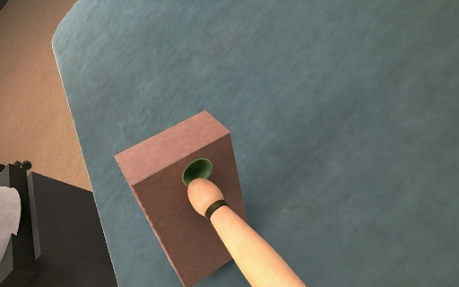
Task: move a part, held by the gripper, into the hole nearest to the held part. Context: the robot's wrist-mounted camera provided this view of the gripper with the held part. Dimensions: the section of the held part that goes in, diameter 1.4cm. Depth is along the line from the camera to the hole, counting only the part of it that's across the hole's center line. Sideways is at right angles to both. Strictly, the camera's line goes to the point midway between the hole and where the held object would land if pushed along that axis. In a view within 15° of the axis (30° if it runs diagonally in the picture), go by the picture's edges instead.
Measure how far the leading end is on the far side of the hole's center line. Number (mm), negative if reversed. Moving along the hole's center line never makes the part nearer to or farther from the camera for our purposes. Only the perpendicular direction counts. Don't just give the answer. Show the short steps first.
Leading end at (193, 182), hole at (197, 172)
Gap along the axis ≈ 0.7 mm
Pushed straight in, it lands at (192, 181)
Its miss has a component of 3.4 px away from the camera
Scale that way ≈ 1.45 px/mm
Offset = 3.4 / 1.45 = 2.3 mm
So: 2.3
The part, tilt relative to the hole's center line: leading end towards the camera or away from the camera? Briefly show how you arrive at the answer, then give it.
Leading end at (193, 182)
50 mm back along its center line: (262, 266)
If it were straight, that would be at (257, 260)
The difference has a component of 10.3 px away from the camera
At about 1.18 px/mm, that's 10.3 / 1.18 = 8.7 mm
Its tail end leans asin(8.7 / 50) = 10° that way, so its leading end points towards the camera
So: Towards
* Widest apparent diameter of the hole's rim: 32 px
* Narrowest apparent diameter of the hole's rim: 21 px
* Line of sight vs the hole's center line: 47°
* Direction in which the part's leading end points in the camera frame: [-0.60, -0.59, 0.54]
